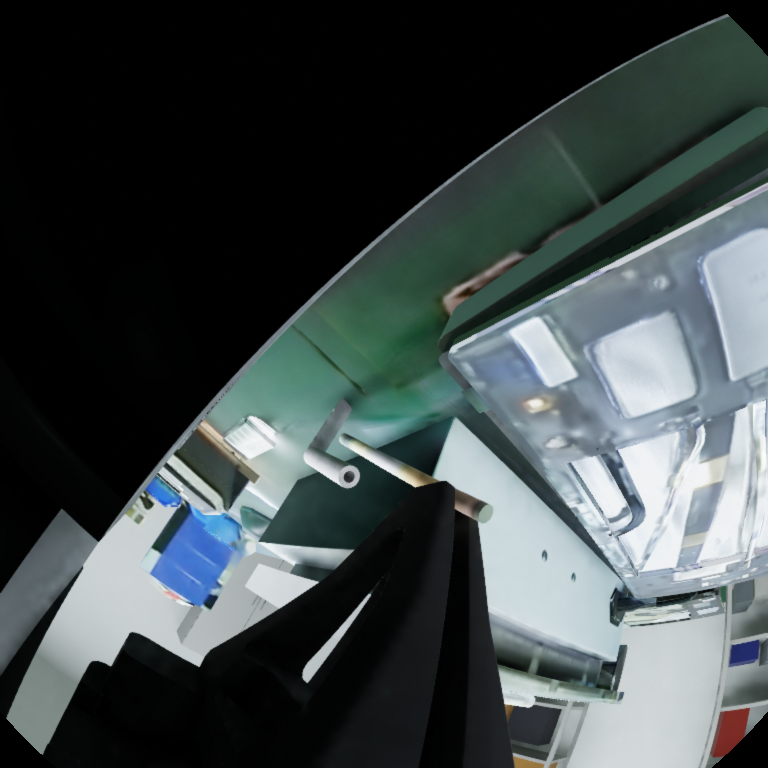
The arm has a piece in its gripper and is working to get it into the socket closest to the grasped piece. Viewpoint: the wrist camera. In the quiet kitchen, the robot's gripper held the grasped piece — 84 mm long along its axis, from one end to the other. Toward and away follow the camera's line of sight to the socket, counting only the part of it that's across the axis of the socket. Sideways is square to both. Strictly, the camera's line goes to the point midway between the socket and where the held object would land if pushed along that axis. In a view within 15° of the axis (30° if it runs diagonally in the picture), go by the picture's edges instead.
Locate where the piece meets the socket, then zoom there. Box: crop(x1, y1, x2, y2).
crop(270, 370, 410, 510)
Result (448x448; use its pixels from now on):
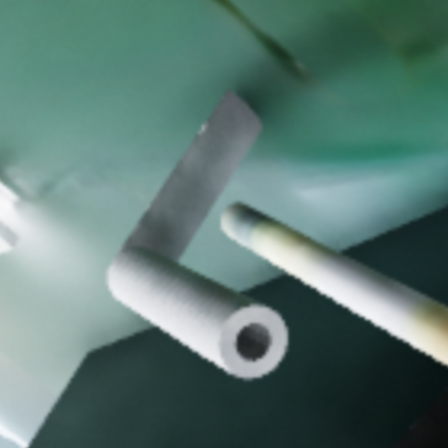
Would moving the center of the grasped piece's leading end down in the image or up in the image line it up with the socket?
Down
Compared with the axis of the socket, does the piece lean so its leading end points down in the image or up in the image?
Up
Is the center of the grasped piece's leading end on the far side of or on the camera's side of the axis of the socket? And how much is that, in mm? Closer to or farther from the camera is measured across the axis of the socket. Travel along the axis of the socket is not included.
12 mm to the camera's side
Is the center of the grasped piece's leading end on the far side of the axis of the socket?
No
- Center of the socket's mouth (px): (253, 342)
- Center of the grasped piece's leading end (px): (237, 219)
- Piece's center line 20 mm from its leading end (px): (301, 256)
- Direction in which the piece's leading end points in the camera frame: [-0.48, -0.07, 0.88]
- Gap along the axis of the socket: 3 mm
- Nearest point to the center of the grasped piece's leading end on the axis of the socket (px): (264, 348)
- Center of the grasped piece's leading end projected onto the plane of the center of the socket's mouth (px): (226, 216)
